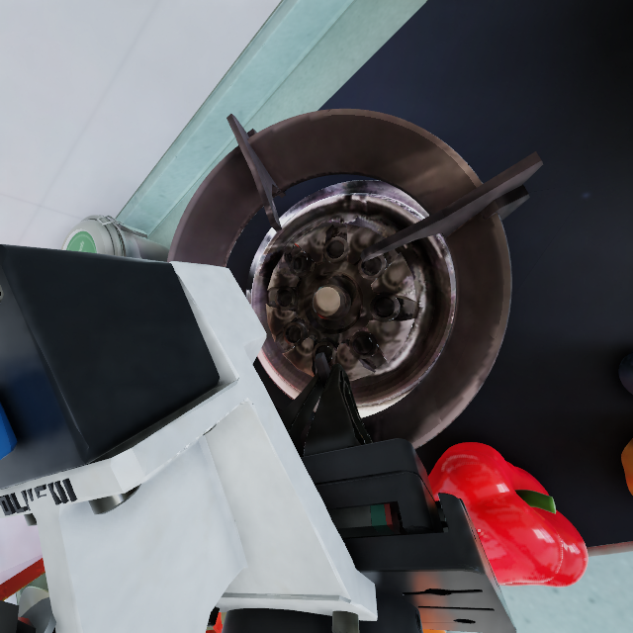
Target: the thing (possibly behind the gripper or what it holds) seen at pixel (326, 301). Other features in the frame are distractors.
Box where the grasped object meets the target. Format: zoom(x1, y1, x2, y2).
zoom(160, 120, 540, 500)
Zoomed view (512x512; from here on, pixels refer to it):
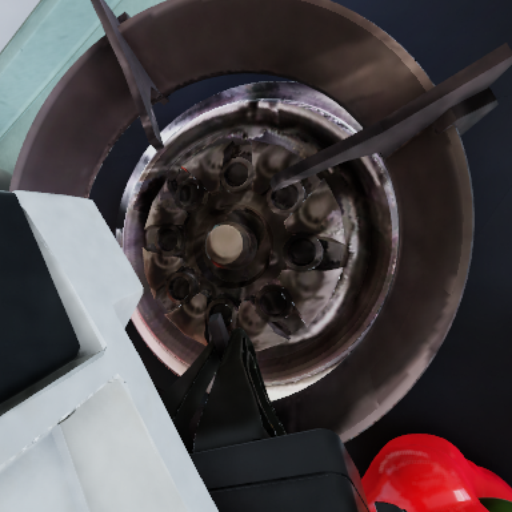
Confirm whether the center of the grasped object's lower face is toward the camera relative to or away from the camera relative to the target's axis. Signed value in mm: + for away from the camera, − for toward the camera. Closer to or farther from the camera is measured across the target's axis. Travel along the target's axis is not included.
3.0
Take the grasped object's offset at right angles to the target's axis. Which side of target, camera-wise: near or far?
Far.
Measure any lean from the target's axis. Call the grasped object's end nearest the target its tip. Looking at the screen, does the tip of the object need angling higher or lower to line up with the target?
Higher
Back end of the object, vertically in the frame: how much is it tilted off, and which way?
3°, up
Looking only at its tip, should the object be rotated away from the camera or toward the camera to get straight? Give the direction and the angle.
Toward the camera, 2°
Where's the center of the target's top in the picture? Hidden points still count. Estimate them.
[223, 244]
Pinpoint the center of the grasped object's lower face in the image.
[215, 238]
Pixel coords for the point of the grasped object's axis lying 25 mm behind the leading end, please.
[199, 232]
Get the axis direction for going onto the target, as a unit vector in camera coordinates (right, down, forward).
[0.40, 0.02, 0.92]
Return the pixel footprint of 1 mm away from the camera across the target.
1.4
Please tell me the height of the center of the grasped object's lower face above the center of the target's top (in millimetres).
9.7
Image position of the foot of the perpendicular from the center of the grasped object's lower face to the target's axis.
[218, 243]
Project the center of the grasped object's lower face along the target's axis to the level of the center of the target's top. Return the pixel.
[220, 239]
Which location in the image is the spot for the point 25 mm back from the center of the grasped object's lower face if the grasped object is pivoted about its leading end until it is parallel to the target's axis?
[197, 234]
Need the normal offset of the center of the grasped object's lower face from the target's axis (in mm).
3.9
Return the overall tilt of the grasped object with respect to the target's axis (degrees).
3
